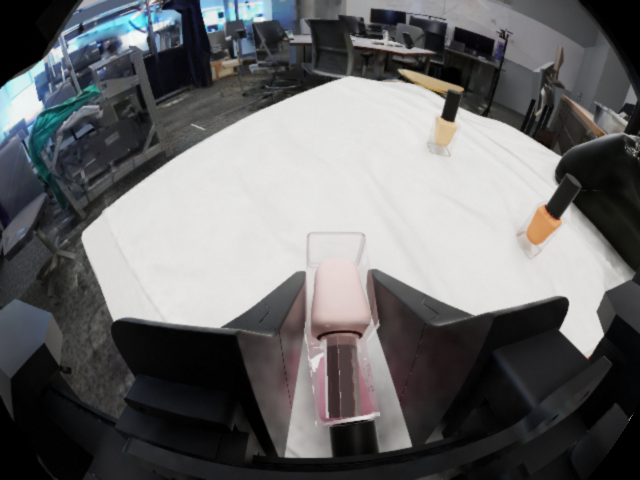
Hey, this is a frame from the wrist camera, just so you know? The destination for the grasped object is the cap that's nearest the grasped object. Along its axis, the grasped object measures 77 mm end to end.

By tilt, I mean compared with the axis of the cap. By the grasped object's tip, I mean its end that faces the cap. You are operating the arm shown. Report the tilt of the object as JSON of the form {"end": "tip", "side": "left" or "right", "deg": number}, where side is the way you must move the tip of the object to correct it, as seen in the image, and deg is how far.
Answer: {"end": "tip", "side": "right", "deg": 5}
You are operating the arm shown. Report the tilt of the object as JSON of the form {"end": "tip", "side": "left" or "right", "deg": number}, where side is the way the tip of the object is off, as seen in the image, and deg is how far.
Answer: {"end": "tip", "side": "left", "deg": 5}
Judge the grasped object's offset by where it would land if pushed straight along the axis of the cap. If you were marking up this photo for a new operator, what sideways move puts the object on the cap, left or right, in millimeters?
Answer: Right, 3 mm
